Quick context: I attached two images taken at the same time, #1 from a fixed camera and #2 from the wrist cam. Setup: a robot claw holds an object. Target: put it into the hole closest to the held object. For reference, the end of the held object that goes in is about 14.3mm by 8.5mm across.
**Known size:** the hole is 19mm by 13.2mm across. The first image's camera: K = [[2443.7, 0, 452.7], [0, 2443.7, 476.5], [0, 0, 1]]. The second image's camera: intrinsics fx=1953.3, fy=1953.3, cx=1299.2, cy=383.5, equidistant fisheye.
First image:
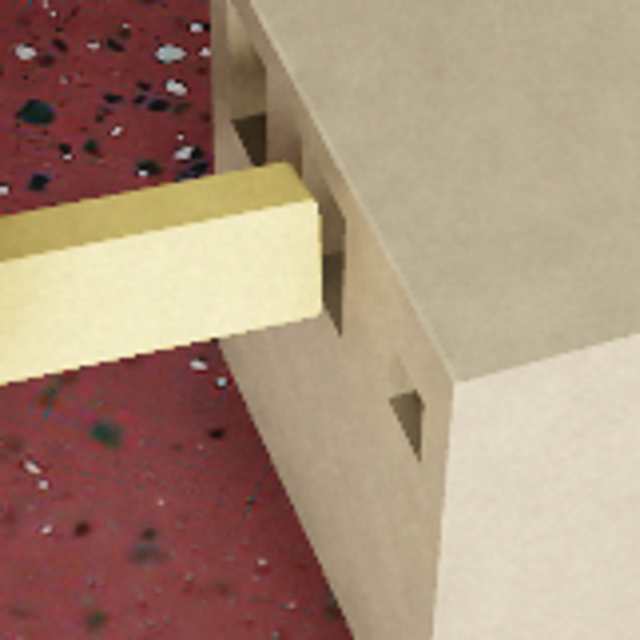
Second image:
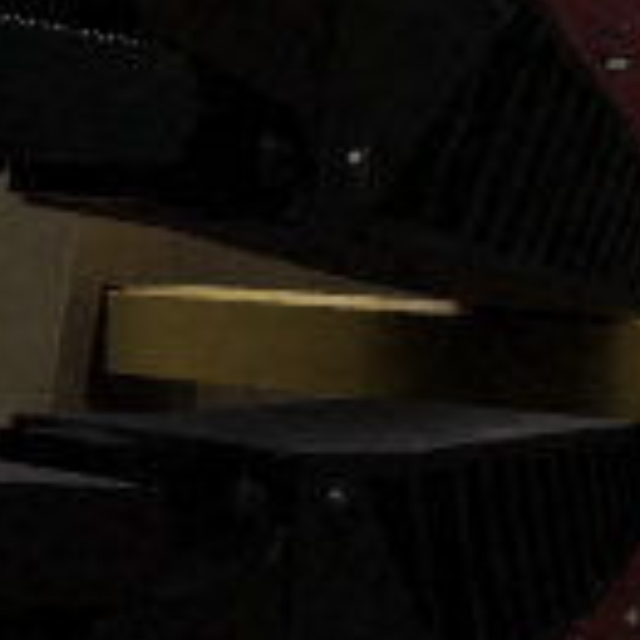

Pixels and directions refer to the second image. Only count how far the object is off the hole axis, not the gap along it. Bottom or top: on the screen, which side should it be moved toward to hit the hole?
bottom
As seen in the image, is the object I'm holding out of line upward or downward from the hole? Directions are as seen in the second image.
upward
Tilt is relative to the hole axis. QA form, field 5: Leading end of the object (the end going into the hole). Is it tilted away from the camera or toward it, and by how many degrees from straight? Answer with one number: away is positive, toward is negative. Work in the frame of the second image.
2.4°
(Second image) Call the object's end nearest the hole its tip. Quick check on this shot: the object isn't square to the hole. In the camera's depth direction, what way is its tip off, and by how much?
Away from the camera, 2.4°
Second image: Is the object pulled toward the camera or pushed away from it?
pulled
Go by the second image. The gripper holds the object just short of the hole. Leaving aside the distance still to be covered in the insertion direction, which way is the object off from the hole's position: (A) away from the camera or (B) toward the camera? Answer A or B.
B
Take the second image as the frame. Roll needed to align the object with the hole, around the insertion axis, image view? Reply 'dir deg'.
cw 13.8
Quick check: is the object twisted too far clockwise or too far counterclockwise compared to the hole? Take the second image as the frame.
counterclockwise
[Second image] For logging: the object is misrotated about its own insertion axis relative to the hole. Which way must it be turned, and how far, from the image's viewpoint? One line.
clockwise 13.8 degrees
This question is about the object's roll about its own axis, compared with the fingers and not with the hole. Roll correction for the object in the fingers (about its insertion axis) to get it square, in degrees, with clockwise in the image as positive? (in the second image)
6.0°
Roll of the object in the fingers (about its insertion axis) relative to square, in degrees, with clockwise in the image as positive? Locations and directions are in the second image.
-6.0°
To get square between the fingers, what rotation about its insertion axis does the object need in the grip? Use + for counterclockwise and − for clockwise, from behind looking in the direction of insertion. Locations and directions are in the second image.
-6.0°
